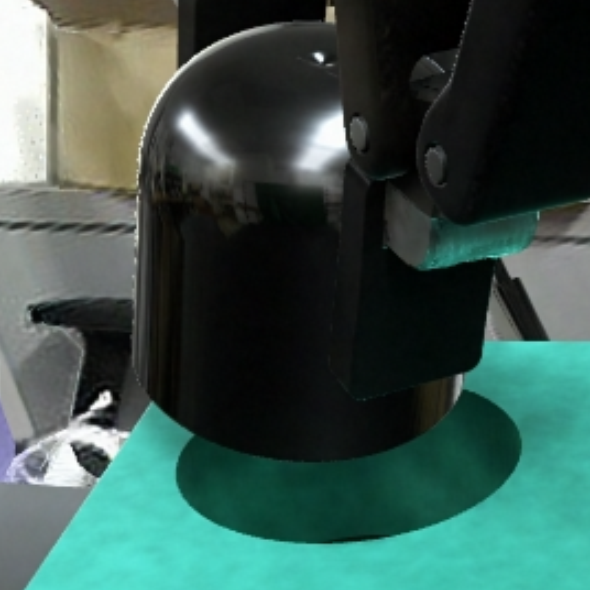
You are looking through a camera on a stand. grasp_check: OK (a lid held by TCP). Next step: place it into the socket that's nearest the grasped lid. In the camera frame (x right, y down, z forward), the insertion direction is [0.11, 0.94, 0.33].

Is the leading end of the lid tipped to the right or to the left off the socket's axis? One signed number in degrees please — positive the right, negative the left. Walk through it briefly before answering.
Leading end at [298, 352]
50 mm back along its center line: [321, 75]
If it were straight, that would be at [263, 48]
The difference has a component of 53.7 px to the right
At about 6.83 px/mm, that's 53.7 / 6.83 = 7.9 mm
Its rear end leans asin(7.9 / 50) = 9° that way, so its leading end points to the left
Answer: -9

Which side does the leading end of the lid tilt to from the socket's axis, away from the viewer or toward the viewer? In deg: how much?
13° away

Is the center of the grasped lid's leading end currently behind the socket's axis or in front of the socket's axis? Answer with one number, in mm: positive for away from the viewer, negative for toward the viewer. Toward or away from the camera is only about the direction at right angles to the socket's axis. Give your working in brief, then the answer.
Leading end at [298, 352], socket at [347, 452]
Gap along the axis ≈ 12.6 mm
Pushed straight in, it lands at [307, 423]
Its miss has a component of 33.4 px away from the viewer
Scale that way ≈ 2.95 px/mm
Offset = 33.4 / 2.95 = 11.3 mm
Answer: 11.3

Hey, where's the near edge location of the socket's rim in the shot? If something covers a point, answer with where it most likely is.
[359, 541]

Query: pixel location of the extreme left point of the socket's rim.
[175, 471]

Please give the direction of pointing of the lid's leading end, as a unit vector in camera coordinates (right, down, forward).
[-0.06, 0.85, 0.53]

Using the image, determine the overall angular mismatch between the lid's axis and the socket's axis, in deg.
16
